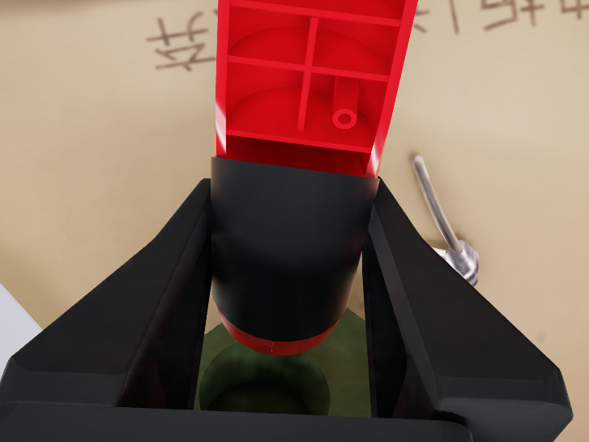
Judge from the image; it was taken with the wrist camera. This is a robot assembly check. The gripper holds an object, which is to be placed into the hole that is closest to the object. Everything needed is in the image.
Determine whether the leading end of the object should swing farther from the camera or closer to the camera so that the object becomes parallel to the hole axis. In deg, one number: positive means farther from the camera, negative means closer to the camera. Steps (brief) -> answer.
If it were straight, the object would be seen about 38° from end-on
It's seen about 38° from end-on
Its tail end leans 38 - 38 = 0°
Final answer: 0
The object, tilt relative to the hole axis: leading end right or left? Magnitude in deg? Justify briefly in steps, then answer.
Leading end at [278, 304]
50 mm back along its center line: [294, 174]
If it were straight, that would be at [297, 176]
The difference has a component of 2.6 px left
At about 4.21 px/mm, that's 2.6 / 4.21 = 0.6 mm
Its tail end leans asin(0.6 / 50) = 1° that way, so its leading end points right
Final answer: 1° right
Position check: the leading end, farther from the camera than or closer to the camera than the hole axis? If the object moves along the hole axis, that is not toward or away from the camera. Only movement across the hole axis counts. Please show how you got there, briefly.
Leading end at [278, 304], hole at [265, 393]
Gap along the axis ≈ 27.9 mm
Pushed straight in, it lands at [270, 357]
Its miss has a component of 36.6 px farther from the camera
Scale that way ≈ 2.8 px/mm
Offset = 36.6 / 2.8 = 13.1 mm
Final answer: farther
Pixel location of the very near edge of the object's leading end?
[270, 355]
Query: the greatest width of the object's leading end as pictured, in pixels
118
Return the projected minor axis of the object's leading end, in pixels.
94
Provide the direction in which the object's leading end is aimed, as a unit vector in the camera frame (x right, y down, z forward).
[-0.09, 0.73, 0.68]
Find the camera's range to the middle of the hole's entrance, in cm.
19.8 cm
